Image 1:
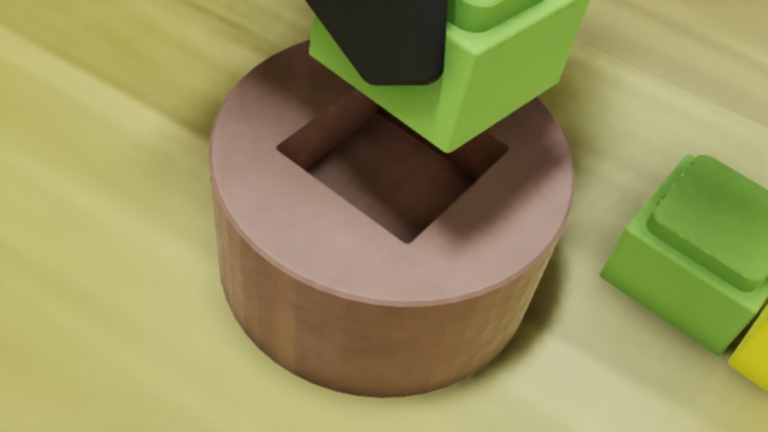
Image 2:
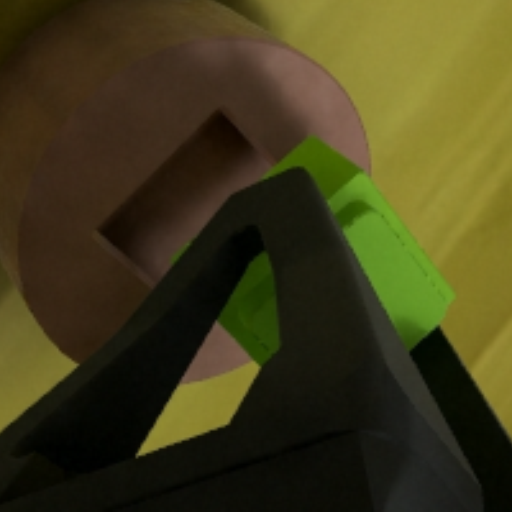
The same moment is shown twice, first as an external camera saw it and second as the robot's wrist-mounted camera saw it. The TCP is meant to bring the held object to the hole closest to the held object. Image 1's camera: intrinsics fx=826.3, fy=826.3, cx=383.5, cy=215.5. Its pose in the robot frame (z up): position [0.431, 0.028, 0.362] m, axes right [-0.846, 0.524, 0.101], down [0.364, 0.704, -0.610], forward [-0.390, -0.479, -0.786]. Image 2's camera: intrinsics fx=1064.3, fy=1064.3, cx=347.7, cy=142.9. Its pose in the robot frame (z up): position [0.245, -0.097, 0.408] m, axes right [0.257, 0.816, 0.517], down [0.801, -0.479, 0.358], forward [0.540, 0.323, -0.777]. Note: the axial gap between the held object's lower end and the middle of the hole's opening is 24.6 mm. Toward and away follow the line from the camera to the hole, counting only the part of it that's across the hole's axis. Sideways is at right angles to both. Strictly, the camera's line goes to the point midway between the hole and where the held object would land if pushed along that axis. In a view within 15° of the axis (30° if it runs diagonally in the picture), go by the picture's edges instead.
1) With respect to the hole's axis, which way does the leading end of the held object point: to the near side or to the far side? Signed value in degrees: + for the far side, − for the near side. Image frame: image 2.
+7
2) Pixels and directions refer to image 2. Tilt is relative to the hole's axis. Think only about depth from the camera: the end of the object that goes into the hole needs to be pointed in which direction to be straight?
Toward the camera
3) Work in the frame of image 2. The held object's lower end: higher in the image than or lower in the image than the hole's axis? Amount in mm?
5.5 mm higher
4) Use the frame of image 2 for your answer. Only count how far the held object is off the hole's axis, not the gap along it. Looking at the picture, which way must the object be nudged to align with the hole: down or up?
Down
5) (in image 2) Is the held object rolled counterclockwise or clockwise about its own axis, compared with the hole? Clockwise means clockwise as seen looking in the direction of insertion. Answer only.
clockwise
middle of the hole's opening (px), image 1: (394, 148)
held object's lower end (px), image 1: (435, 68)
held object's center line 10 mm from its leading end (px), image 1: (448, 19)
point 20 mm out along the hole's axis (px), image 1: (407, 73)
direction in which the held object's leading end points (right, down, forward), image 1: [-0.16, 0.68, 0.71]
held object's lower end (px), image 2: (292, 256)
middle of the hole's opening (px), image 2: (211, 221)
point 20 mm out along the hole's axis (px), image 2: (258, 268)
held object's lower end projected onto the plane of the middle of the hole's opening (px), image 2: (231, 199)
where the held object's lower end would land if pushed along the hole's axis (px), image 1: (417, 162)
